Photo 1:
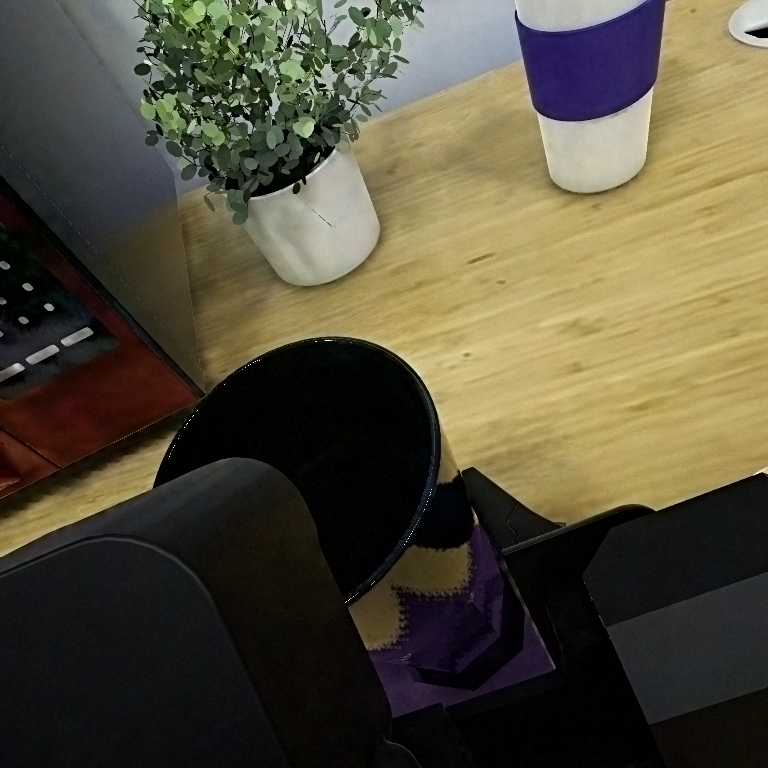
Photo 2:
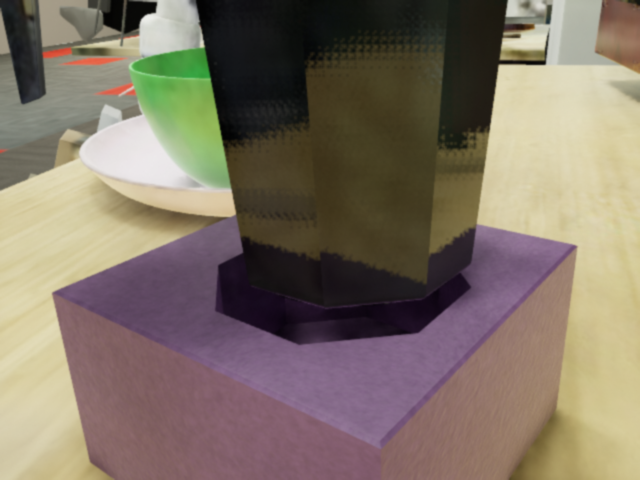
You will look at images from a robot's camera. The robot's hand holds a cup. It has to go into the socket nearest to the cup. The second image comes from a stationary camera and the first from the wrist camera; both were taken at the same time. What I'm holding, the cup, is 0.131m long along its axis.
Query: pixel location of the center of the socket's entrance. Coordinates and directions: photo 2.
(338, 275)

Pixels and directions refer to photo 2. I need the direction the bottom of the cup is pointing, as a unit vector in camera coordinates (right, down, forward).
[0.05, 0.94, 0.33]

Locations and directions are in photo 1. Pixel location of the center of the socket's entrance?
(453, 609)

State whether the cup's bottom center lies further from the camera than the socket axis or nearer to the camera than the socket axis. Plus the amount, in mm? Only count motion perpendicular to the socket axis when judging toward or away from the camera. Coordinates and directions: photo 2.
3 mm further

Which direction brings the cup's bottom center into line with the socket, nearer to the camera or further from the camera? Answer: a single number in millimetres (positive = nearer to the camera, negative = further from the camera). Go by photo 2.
+3

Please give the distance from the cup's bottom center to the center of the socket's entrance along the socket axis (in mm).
2

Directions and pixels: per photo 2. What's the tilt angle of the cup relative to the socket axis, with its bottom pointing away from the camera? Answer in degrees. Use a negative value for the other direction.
-3.4

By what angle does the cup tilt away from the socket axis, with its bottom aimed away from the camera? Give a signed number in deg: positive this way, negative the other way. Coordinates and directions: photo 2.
-3.4

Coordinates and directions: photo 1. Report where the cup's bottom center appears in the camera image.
(441, 603)

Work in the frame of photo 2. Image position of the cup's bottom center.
(354, 262)

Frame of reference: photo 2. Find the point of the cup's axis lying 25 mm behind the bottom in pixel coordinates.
(351, 158)

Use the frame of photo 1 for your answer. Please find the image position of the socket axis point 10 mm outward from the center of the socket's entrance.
(447, 602)

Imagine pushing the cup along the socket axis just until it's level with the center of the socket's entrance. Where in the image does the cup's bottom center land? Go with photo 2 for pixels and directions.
(354, 270)

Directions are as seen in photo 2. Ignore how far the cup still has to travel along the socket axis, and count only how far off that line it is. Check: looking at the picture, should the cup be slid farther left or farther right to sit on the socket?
Farther left

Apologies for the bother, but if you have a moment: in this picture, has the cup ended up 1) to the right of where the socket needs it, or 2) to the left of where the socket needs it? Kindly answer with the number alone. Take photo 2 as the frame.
1

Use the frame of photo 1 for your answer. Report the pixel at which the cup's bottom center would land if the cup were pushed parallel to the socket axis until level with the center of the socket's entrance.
(442, 604)

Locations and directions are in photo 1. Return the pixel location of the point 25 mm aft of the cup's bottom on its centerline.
(422, 586)

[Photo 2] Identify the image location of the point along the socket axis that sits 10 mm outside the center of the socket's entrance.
(336, 236)

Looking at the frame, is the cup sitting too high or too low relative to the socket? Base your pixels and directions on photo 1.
Too high

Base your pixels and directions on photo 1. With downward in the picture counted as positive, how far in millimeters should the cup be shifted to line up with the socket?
+2 mm
